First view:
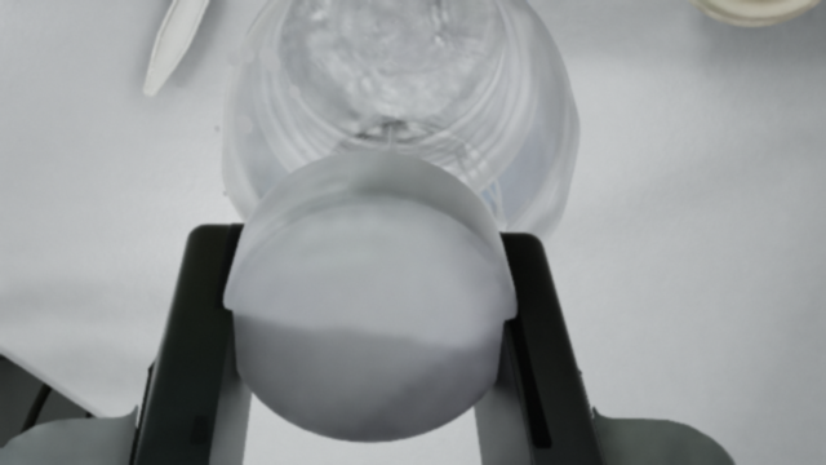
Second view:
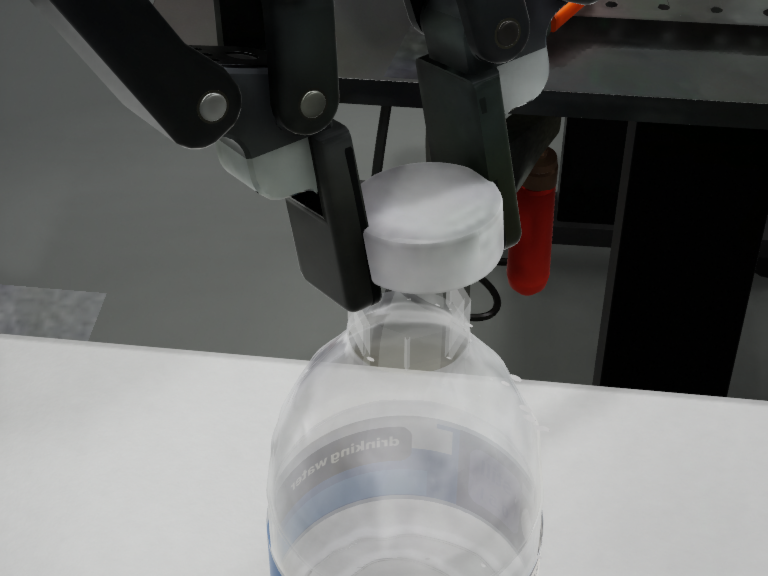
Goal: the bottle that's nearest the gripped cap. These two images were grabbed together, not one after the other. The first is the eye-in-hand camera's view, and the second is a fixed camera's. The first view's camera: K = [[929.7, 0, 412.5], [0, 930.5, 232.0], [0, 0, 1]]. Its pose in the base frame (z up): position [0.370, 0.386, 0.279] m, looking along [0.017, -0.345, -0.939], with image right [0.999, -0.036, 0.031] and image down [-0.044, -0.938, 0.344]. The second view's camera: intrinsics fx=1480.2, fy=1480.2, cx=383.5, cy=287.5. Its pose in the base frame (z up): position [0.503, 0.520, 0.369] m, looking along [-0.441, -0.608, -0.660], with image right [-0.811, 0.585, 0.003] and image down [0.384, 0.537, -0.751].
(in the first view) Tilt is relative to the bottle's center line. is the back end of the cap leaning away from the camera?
yes
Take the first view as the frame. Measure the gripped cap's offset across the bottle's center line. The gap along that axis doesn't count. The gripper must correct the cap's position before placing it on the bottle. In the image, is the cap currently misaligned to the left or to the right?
To the left
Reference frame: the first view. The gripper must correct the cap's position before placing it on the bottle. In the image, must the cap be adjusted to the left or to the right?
To the right
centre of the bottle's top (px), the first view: [408, 239]
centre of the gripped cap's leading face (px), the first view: [371, 270]
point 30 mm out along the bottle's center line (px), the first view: [417, 355]
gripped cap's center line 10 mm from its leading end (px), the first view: [370, 319]
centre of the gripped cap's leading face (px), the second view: [427, 252]
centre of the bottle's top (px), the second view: [408, 298]
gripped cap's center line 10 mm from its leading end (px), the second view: [425, 208]
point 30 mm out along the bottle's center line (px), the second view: [410, 176]
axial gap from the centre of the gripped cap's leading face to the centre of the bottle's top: 9.9 mm
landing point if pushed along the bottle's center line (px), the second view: [426, 290]
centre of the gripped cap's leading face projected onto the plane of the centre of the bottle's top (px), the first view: [372, 239]
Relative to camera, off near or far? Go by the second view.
Far
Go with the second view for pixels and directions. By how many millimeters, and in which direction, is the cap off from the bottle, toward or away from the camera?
2.6 mm away from the camera
